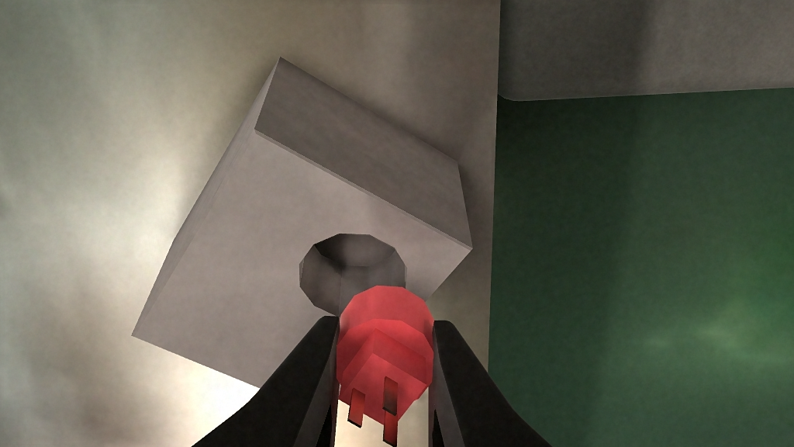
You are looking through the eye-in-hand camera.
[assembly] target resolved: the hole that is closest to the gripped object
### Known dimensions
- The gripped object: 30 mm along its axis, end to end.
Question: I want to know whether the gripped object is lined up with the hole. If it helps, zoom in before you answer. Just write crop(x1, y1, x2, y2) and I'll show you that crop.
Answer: crop(200, 87, 560, 447)
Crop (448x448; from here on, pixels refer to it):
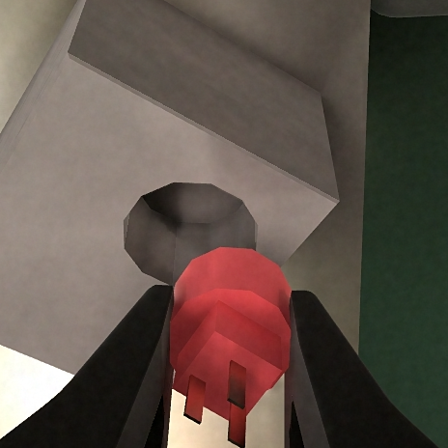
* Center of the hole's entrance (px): [190, 237]
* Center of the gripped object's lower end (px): [233, 297]
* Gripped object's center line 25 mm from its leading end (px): [225, 396]
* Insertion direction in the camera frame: [-0.01, -0.56, 0.83]
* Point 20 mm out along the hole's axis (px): [185, 326]
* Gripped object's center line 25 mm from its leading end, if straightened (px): [233, 438]
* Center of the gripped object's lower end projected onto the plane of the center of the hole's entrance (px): [232, 239]
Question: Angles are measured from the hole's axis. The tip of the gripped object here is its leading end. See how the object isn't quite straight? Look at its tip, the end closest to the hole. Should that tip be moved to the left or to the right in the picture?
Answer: Left
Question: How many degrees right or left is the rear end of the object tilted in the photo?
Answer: 2.7° left.
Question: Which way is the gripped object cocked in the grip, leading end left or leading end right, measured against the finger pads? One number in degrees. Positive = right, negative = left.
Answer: 0.9
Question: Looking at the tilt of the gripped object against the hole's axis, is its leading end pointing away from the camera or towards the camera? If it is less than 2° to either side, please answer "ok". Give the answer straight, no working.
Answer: Away
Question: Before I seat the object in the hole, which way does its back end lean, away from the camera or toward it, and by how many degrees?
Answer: Toward the camera, by 15.3 degrees.
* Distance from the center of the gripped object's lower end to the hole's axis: 6.8 mm
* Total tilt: 15.5°
